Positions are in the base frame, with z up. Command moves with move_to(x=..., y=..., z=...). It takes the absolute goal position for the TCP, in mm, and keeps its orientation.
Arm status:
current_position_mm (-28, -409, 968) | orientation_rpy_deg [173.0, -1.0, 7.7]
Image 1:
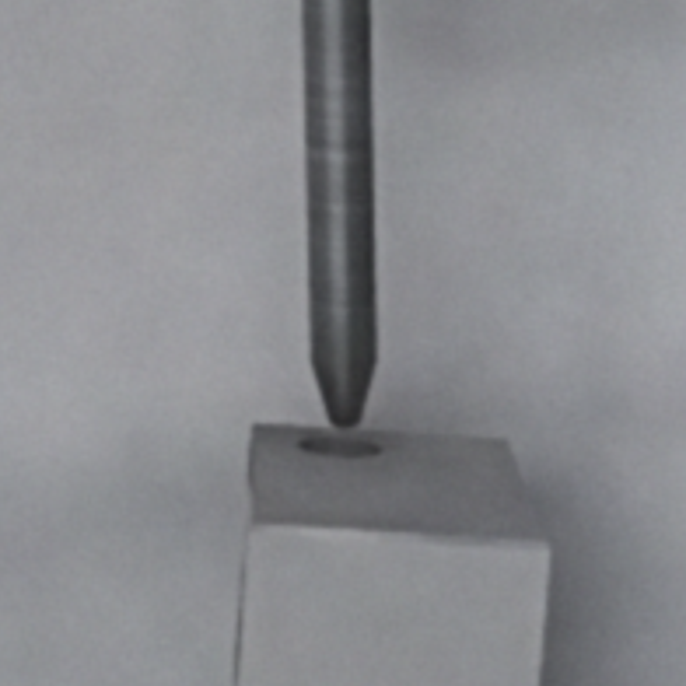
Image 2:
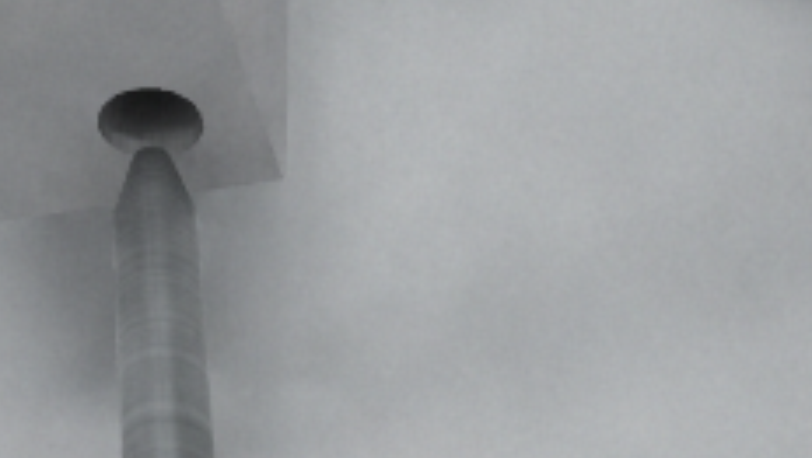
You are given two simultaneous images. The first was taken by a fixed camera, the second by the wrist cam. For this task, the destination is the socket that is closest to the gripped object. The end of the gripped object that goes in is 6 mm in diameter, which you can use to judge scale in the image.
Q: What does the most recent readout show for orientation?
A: [173.0, -1.0, 7.7]
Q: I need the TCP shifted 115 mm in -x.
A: move_to(x=-143, y=-409, z=968)
